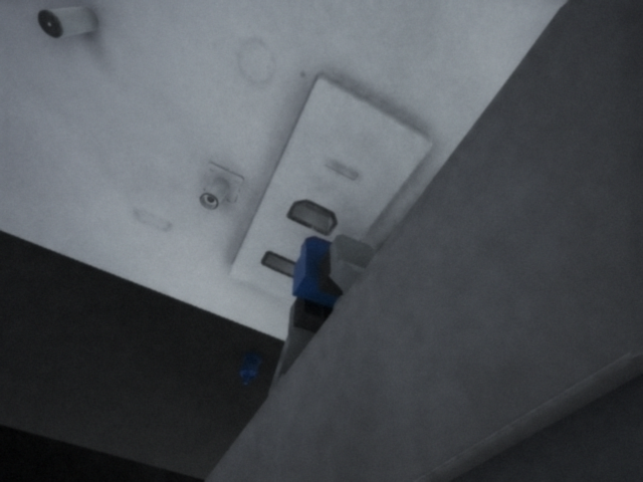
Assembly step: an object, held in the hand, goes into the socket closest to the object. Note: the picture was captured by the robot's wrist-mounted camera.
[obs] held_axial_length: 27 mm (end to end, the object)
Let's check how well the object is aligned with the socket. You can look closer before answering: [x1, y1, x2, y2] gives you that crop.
[240, 190, 380, 330]
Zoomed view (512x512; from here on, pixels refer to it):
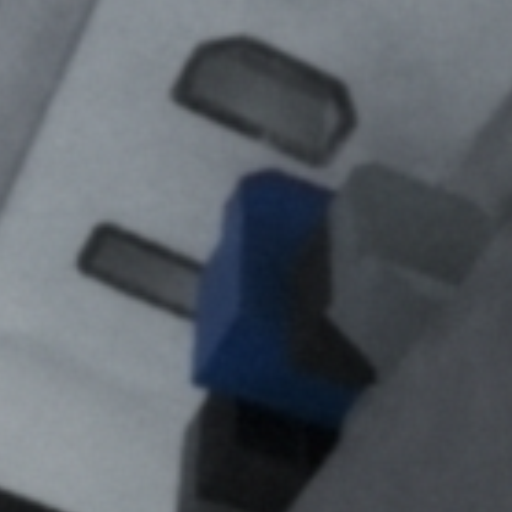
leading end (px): (305, 208)
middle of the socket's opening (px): (271, 98)
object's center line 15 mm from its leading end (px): (306, 298)
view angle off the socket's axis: 34.9°
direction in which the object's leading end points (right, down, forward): [-0.01, -0.65, 0.76]
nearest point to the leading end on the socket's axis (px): (252, 176)
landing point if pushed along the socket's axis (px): (319, 128)
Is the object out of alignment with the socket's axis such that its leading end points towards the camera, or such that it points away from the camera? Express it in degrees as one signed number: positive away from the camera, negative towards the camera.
-1.0
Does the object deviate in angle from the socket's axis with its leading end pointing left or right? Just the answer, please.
left
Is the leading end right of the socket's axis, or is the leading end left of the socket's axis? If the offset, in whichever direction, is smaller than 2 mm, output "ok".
right
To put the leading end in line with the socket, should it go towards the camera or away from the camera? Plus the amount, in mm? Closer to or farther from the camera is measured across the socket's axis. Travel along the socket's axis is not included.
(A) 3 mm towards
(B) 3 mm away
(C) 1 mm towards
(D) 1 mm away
A
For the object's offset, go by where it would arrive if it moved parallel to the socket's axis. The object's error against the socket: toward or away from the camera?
Away
